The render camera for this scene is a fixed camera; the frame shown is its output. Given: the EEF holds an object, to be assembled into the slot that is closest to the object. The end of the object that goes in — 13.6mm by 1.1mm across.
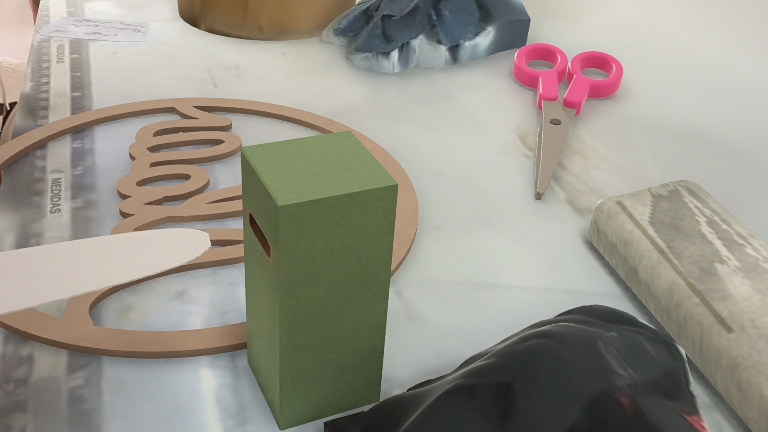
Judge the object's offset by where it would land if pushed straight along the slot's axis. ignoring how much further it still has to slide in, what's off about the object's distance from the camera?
it's too close
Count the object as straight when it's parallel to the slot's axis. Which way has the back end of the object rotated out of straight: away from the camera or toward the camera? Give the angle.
Away from the camera, 9°
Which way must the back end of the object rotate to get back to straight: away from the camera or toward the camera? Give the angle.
Toward the camera, 9°
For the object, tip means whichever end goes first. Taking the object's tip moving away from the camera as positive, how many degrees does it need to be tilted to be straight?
9°
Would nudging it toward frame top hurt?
Yes
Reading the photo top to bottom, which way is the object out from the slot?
Toward the top
